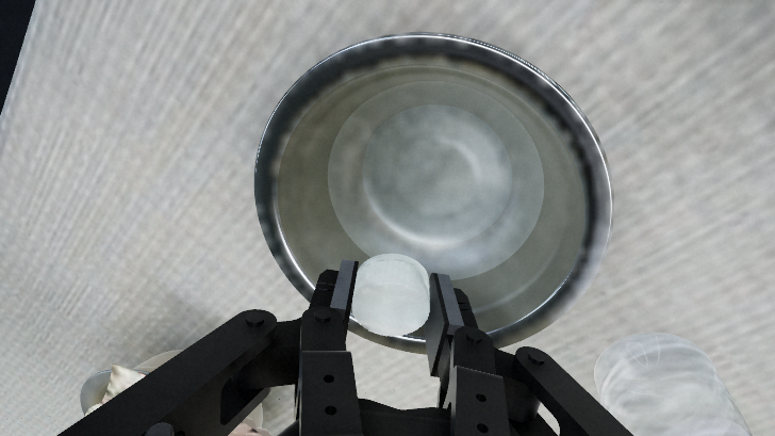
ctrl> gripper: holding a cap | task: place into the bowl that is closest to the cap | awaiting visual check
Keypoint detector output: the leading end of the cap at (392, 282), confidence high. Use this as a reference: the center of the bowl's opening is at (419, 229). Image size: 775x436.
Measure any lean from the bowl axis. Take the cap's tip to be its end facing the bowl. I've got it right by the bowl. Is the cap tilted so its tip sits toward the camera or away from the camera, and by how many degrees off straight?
Tip toward the camera, 3.4°
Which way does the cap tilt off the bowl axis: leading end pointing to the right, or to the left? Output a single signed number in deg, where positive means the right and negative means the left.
-10.5
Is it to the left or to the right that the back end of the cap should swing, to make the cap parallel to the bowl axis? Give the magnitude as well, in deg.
10.5° left
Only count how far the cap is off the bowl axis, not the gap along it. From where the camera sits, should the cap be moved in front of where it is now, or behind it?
in front
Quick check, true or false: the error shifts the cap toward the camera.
False
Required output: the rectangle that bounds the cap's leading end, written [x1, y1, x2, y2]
[355, 253, 429, 308]
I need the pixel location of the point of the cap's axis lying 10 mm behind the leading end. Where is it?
(390, 300)
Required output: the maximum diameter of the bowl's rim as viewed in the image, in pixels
325
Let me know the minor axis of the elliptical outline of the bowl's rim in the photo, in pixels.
282
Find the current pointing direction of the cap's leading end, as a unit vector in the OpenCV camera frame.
[0.03, -0.60, 0.80]
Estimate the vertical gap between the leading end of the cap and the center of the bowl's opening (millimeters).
3.4
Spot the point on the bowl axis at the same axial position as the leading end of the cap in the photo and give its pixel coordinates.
(418, 233)
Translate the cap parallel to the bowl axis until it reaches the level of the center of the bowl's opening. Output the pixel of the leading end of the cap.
(393, 277)
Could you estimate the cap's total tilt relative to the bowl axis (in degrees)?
11.0
